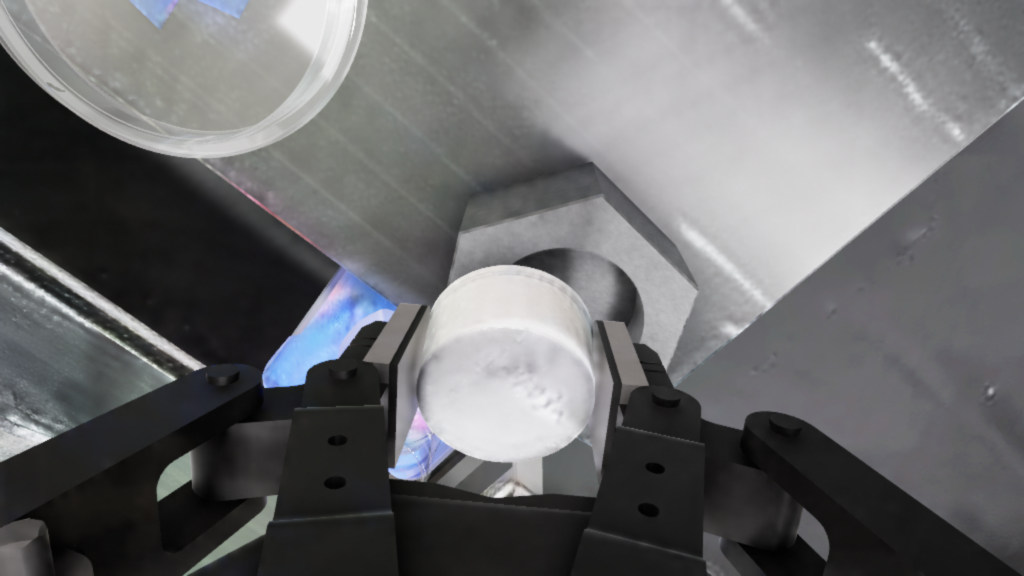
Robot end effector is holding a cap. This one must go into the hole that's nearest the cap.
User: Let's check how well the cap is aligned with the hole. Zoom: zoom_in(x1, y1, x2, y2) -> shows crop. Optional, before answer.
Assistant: zoom_in(310, 146, 740, 576)
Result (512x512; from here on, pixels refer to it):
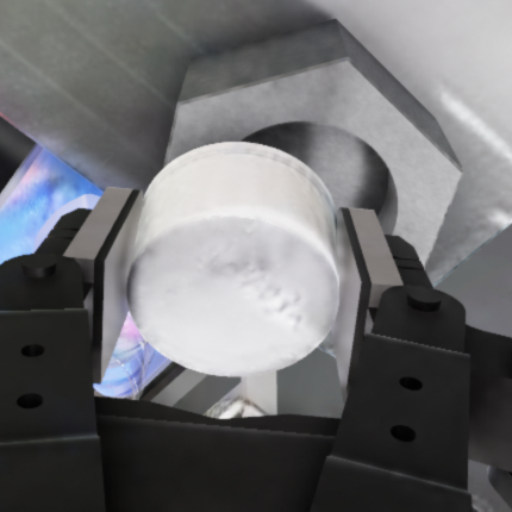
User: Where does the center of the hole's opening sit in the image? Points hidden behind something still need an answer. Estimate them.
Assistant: (299, 211)
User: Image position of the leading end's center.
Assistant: (238, 226)
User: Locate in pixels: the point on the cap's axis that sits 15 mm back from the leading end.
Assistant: (234, 273)
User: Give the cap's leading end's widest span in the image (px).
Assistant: 197
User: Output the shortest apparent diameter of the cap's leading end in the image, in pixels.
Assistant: 159
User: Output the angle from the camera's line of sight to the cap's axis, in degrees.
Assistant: 36
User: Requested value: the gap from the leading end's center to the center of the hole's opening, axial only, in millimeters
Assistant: 7.7
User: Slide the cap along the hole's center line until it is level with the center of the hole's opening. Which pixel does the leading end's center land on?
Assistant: (239, 208)
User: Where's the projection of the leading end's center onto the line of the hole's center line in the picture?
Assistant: (301, 229)
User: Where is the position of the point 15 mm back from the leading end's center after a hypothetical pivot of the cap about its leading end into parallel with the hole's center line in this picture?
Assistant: (235, 265)
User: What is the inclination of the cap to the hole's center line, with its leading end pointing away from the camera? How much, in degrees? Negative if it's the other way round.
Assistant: -7
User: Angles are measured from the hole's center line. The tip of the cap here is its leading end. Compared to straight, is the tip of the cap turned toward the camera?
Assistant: Yes
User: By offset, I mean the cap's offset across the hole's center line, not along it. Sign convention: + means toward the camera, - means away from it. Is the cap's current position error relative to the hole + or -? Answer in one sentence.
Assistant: The error is +.
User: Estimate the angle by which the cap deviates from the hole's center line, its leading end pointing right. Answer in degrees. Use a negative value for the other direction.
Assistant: 1
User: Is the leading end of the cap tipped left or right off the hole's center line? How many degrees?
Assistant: 1 deg right
